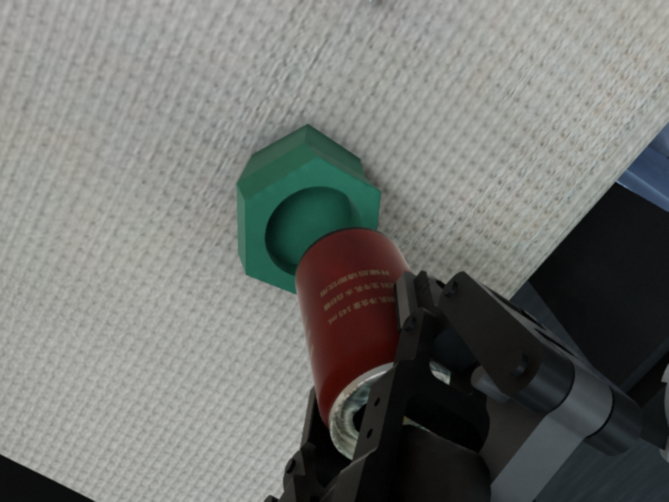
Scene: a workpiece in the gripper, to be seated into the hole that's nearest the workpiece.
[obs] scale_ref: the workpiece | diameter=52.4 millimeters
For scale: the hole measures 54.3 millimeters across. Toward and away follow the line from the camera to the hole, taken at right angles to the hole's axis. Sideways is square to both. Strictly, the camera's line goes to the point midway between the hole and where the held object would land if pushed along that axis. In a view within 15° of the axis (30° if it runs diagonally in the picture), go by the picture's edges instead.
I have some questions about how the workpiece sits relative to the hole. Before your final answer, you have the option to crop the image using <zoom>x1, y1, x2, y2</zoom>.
<zoom>180, 100, 460, 380</zoom>
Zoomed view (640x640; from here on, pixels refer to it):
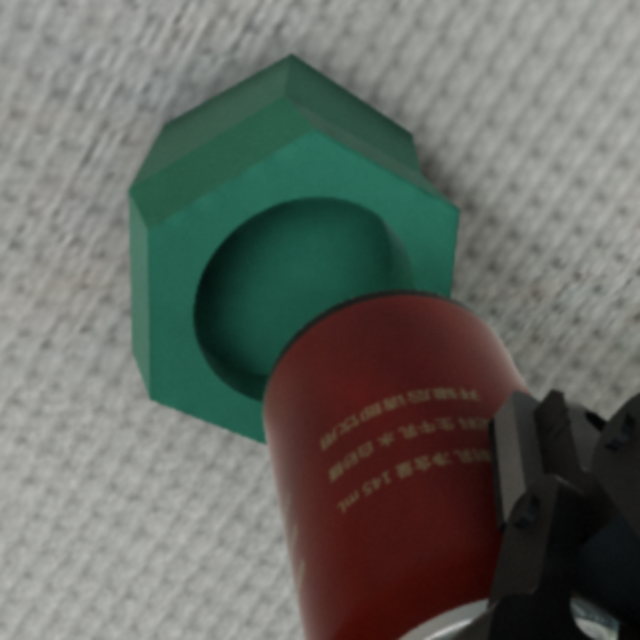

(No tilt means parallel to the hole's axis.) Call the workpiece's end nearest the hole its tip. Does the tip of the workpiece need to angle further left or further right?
Further left

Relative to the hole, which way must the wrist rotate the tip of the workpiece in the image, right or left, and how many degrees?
Left, 9 degrees

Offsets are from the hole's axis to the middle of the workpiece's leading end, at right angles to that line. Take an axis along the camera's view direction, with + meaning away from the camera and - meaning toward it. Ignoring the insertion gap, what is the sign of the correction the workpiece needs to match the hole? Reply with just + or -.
-

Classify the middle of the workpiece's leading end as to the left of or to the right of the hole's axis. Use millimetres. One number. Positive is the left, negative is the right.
-3.1

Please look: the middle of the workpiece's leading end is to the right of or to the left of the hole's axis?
right
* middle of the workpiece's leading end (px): (388,398)
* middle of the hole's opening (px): (306,305)
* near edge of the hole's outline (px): (247,219)
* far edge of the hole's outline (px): (360,382)
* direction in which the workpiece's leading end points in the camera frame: [-0.17, -0.52, 0.84]
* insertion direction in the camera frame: [-0.32, -0.45, 0.83]
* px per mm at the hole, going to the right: 4.2
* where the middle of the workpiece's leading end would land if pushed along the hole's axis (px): (321,304)
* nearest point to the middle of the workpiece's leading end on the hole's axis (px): (371,400)
